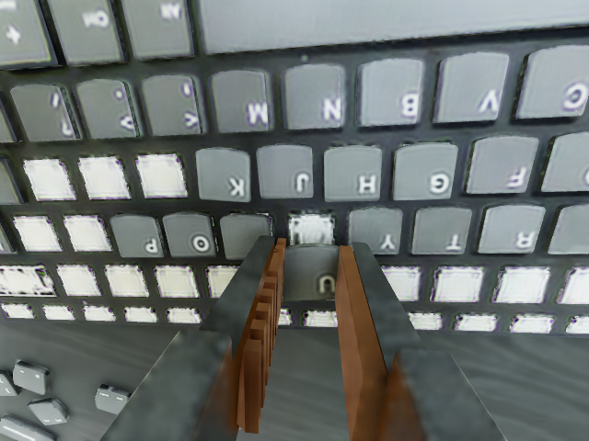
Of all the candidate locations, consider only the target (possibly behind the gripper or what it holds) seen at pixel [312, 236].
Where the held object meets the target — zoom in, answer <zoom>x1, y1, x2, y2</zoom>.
<zoom>220, 200, 370, 350</zoom>
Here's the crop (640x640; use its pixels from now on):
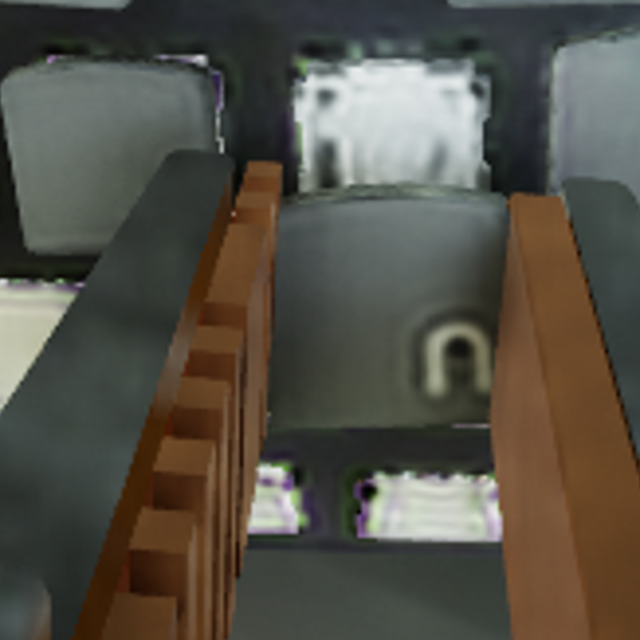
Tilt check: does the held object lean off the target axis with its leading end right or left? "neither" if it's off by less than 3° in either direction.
neither
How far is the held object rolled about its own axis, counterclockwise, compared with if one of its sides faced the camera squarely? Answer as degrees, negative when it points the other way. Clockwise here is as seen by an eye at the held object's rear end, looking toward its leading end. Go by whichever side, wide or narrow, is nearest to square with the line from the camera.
4
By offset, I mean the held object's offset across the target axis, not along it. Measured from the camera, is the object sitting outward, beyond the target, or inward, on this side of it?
Outward
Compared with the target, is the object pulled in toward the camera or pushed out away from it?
Pushed out
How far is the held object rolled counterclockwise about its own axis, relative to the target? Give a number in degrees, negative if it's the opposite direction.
1
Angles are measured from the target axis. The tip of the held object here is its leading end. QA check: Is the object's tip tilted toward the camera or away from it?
The tip is tilted 6° away from the camera.
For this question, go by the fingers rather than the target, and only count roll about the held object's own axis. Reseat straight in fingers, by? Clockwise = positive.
+7°
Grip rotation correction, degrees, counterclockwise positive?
-7°
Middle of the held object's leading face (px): x=387, y=300
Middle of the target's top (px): x=392, y=152
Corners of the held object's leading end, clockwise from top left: x=253, y=187, x=511, y=178, x=515, y=408, x=272, y=412
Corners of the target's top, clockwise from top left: x=291, y=67, x=489, y=64, x=490, y=234, x=302, y=234
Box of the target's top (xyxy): [291, 64, 490, 234]
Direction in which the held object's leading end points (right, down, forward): [0.07, -0.28, 0.96]
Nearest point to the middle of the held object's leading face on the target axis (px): x=384, y=258
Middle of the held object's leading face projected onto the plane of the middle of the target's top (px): x=395, y=188
